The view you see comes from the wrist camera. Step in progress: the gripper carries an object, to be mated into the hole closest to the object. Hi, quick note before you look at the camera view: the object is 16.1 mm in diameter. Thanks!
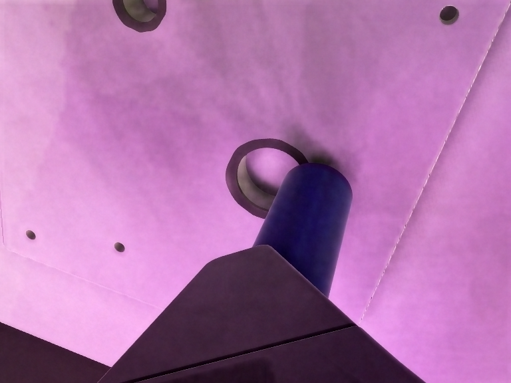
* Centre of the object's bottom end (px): (316, 192)
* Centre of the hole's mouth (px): (270, 181)
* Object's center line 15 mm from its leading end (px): (302, 233)
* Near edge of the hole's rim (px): (283, 151)
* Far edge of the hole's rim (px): (258, 208)
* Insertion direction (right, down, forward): [0.27, -0.46, 0.84]

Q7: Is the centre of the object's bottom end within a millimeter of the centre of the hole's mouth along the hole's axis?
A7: No
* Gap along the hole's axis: 4.2 mm
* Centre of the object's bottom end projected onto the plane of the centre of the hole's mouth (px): (319, 184)

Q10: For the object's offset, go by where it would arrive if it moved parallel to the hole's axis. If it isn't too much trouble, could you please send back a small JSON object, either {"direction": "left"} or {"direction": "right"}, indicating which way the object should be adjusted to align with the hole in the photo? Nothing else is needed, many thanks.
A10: {"direction": "left"}

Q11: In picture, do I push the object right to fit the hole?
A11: No

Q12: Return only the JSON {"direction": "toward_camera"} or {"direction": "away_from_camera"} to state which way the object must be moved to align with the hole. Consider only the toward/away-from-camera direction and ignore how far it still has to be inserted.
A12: {"direction": "away_from_camera"}

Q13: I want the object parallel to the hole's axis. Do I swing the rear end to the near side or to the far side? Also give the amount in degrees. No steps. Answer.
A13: 6° to the near side
